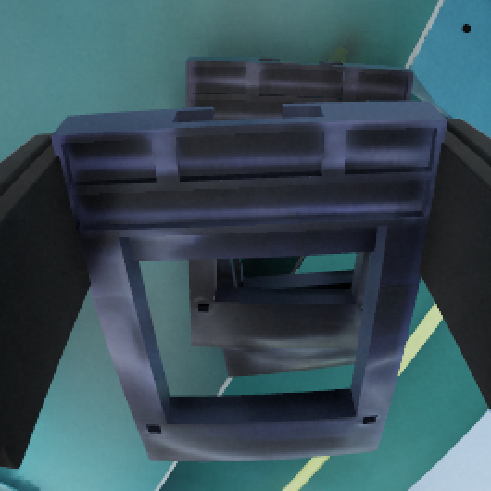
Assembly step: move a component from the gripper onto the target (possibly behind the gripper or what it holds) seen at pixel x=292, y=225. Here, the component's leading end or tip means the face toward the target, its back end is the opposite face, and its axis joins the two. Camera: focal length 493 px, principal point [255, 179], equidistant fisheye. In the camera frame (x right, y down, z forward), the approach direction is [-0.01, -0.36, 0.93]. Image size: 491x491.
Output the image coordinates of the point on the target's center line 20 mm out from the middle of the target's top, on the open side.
[299, 267]

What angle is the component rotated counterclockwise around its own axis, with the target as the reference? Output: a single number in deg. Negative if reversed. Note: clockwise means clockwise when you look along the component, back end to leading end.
+4

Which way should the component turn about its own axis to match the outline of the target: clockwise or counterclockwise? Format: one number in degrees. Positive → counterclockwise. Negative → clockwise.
-4

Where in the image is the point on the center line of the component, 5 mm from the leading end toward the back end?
[257, 336]

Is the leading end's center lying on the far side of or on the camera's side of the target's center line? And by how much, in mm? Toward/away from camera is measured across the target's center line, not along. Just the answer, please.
camera's side, 1 mm

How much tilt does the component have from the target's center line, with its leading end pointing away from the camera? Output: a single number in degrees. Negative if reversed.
-7

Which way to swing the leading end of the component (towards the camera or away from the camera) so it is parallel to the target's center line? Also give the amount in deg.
away, 7°

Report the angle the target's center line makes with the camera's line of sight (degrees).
27°

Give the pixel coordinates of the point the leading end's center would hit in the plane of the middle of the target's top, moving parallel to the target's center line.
[254, 225]

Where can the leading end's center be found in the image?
[257, 316]

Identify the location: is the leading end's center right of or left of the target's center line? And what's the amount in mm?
left, 9 mm

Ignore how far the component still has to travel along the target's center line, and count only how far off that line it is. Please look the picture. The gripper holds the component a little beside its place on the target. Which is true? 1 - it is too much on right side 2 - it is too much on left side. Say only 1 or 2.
2

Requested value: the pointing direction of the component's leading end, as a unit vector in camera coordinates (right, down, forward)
[-0.03, -0.47, 0.88]

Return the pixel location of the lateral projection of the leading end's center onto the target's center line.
[308, 316]
